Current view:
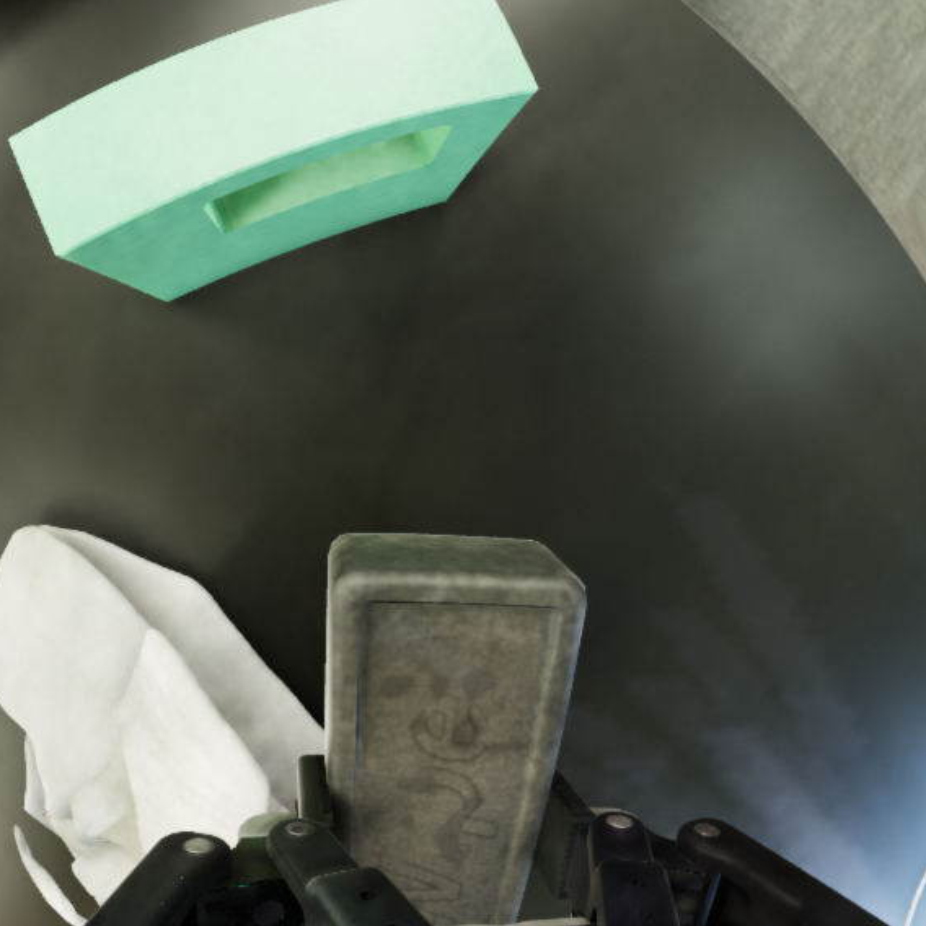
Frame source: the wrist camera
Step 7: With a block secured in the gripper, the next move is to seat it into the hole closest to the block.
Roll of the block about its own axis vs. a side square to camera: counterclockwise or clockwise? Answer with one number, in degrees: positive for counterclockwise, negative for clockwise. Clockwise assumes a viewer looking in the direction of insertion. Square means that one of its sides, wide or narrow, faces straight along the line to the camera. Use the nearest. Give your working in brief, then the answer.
Across its leading end, its midline runs from [338, 545] to [563, 554]
Square to the camera, that would run from [340, 539] to [568, 561]
So it's rolled about 13° clockwise
=> -13
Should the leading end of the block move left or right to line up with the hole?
right
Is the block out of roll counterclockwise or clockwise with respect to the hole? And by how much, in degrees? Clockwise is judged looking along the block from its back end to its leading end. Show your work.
Across its leading end, its midline runs from [338, 545] to [563, 554]
Matched to the hole, that would run from [338, 545] to [563, 554]
So it's rolled about 0°
=> 0 degrees
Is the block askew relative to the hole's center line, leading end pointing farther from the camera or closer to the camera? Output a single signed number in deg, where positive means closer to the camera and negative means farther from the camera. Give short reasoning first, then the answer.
If it were straight, the block would be seen about 107° from end-on
It's seen about 105° from end-on
Its back end leans 107 - 105 = 2° closer to the camera, so its leading end points farther from the camera
=> -2
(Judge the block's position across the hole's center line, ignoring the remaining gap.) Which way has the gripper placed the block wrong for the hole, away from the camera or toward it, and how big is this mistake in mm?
Toward the camera, 24.3 mm.
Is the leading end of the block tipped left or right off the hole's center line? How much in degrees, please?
right, 22 degrees
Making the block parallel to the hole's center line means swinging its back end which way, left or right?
right
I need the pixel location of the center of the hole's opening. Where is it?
[327, 178]
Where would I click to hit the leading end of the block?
[454, 548]
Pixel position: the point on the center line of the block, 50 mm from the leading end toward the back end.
[434, 755]
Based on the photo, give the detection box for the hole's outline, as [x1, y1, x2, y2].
[200, 122, 454, 235]
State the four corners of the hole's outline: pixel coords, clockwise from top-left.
[200, 205], [454, 122], [430, 165], [222, 235]
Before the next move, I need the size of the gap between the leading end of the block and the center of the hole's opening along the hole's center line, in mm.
86.0 mm
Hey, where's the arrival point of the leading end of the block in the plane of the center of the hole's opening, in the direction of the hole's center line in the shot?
[302, 154]
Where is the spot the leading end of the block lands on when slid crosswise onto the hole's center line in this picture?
[456, 516]
